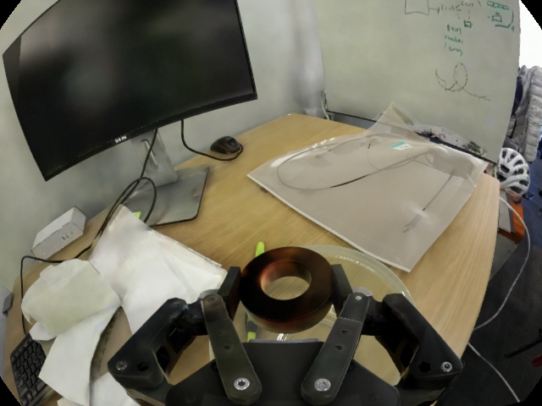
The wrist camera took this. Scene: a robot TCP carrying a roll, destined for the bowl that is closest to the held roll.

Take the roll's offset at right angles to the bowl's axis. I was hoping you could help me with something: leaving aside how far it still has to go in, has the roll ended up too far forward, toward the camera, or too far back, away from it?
back
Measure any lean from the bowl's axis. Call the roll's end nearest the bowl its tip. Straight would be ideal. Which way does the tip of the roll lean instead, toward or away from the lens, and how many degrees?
Toward the lens, 9°
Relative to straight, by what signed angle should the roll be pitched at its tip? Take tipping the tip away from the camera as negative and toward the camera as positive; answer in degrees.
-9°
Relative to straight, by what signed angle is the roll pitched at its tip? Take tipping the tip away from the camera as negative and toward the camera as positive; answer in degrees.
+9°
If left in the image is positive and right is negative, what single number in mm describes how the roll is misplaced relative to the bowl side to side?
+20 mm
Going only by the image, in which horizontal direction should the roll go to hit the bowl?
Rightward
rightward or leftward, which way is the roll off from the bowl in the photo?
leftward
